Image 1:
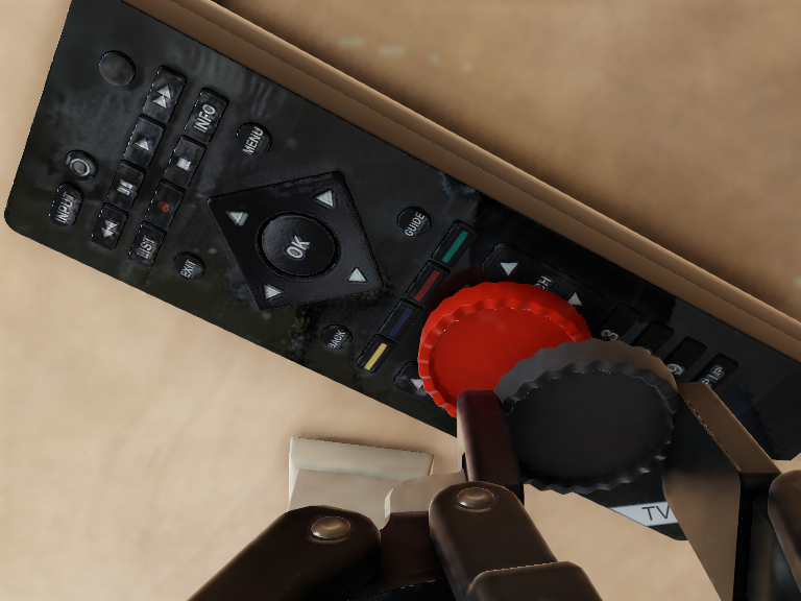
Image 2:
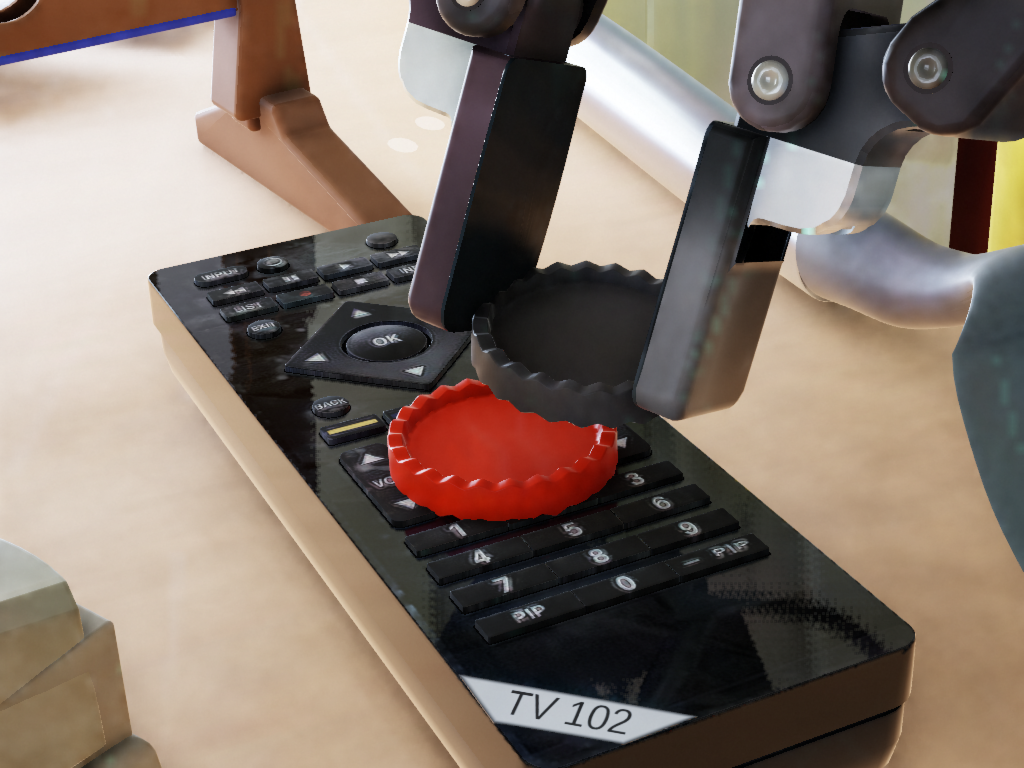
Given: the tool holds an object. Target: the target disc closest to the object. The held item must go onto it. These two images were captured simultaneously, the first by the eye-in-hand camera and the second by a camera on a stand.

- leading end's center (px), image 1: (580, 406)
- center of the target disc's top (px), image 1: (505, 369)
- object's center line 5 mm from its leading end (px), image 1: (585, 427)
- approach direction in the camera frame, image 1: [0.11, -0.61, 0.79]
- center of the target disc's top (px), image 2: (501, 426)
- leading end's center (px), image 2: (590, 360)
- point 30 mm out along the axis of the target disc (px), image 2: (492, 234)
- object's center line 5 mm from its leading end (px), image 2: (592, 330)
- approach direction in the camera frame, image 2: [0.04, 0.88, 0.47]
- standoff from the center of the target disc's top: 0.0124 m
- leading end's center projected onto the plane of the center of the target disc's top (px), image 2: (592, 439)
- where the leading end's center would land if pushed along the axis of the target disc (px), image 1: (577, 359)

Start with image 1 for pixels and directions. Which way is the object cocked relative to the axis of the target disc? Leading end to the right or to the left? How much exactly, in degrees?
left, 7°

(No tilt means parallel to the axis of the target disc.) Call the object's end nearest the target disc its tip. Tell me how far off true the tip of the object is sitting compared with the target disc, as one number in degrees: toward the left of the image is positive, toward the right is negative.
7°

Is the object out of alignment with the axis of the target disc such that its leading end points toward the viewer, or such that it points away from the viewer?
toward

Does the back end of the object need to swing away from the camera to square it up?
No

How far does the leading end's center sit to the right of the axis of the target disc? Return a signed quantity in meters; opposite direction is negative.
0.0133

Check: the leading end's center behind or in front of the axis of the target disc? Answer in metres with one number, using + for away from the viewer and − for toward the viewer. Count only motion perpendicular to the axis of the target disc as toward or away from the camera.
-0.0025
